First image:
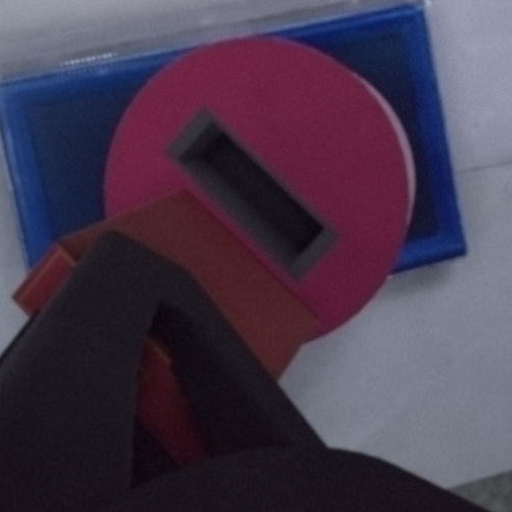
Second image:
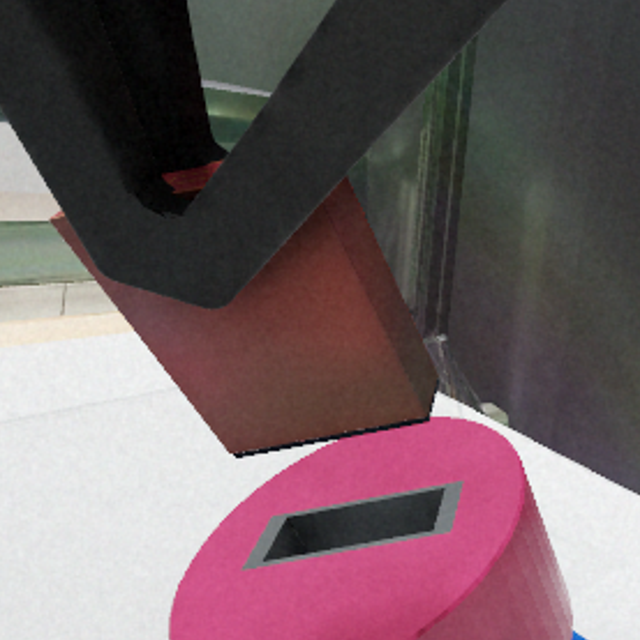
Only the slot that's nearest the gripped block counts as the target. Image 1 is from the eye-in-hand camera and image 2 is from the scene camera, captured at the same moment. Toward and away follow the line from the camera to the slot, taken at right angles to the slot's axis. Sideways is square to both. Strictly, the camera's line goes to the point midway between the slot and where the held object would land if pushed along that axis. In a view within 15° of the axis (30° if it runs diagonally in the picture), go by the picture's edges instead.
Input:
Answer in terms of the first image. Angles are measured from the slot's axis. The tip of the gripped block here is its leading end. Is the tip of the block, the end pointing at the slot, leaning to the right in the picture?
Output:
Yes
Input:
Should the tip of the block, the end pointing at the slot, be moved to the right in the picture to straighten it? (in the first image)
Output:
No
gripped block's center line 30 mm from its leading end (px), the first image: (164, 327)
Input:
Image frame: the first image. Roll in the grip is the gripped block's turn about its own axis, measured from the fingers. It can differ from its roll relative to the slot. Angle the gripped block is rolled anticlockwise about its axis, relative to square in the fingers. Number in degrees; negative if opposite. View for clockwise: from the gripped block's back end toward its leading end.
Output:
1.1
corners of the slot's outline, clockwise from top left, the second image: (286, 517), (445, 487), (433, 530), (262, 562)
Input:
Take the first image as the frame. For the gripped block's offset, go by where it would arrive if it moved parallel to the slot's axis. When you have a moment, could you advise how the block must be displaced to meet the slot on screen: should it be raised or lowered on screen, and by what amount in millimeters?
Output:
Raised, 11.3 mm
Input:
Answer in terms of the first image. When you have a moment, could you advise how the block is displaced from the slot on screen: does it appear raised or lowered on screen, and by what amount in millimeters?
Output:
Lowered, 11.3 mm
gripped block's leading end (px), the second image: (341, 419)
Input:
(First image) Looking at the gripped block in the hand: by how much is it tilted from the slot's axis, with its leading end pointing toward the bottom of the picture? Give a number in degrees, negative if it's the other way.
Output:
-4.5
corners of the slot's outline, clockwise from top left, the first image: (212, 120), (325, 228), (288, 267), (178, 158)
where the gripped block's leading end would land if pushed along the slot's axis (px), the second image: (402, 537)
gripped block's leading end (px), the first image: (233, 271)
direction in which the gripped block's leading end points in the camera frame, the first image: [0.28, -0.04, 0.96]
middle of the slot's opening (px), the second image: (356, 523)
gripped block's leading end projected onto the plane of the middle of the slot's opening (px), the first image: (267, 247)
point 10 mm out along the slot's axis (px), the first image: (238, 196)
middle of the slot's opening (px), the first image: (249, 192)
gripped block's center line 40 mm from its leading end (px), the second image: (208, 198)
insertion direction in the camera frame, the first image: [0.22, 0.04, 0.98]
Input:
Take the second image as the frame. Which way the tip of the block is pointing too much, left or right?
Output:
It points too much to the right.
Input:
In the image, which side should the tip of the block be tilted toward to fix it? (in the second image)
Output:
Left
